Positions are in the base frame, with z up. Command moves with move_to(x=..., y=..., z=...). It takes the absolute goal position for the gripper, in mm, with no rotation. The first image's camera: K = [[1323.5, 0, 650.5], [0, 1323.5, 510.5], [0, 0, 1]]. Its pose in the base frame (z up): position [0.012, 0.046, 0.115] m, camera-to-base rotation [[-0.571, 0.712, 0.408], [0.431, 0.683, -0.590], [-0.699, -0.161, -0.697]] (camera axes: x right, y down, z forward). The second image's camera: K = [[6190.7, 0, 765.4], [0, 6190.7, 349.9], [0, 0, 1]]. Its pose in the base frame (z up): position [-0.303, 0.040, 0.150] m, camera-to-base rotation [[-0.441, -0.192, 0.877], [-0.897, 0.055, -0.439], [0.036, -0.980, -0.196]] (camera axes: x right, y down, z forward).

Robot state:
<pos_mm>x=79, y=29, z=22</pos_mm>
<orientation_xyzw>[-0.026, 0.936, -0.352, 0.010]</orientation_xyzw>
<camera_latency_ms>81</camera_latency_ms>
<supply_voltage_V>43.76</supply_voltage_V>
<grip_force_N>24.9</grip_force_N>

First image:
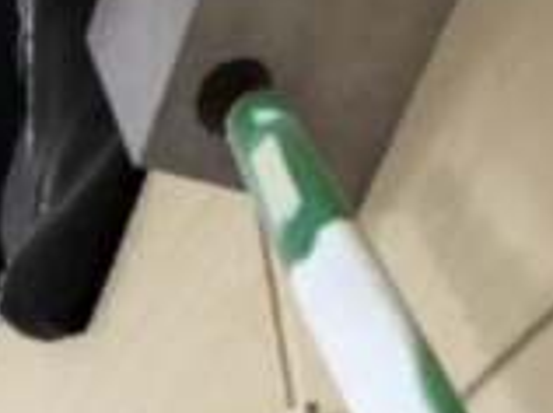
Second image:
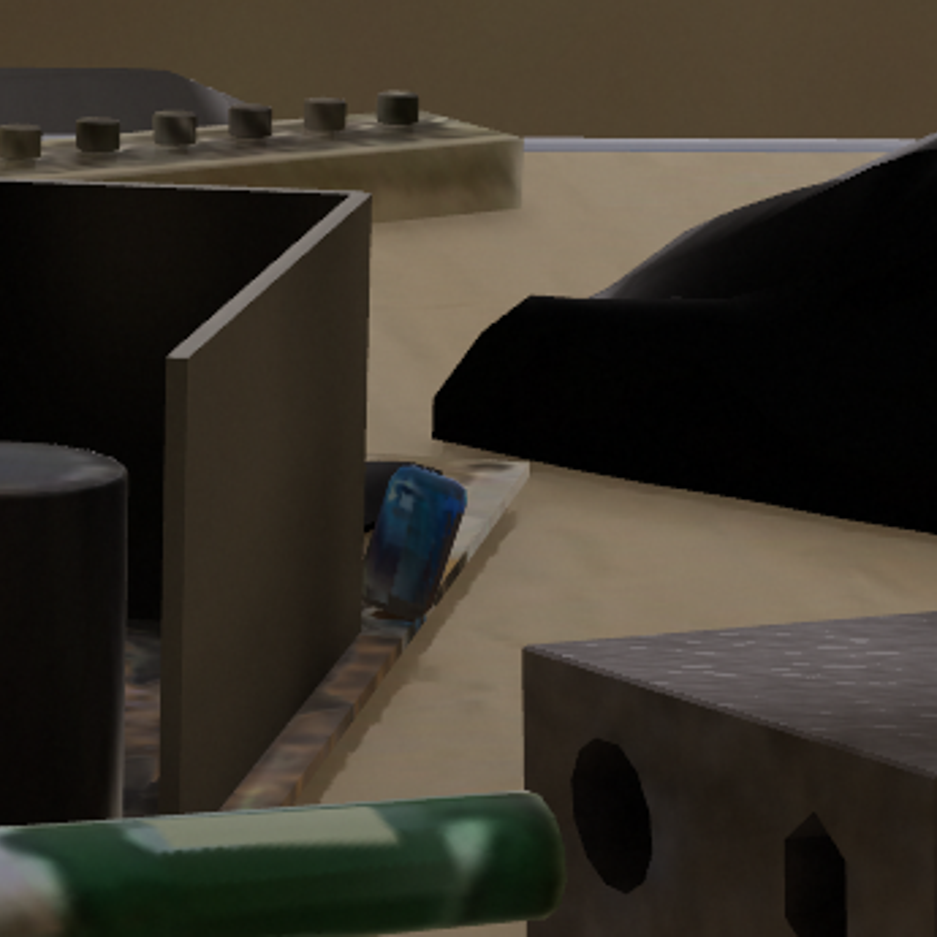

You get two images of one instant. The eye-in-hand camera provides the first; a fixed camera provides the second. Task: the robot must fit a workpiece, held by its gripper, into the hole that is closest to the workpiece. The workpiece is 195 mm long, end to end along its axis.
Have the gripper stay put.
move_to(x=79, y=29, z=22)
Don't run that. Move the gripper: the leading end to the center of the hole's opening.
move_to(x=79, y=23, z=24)
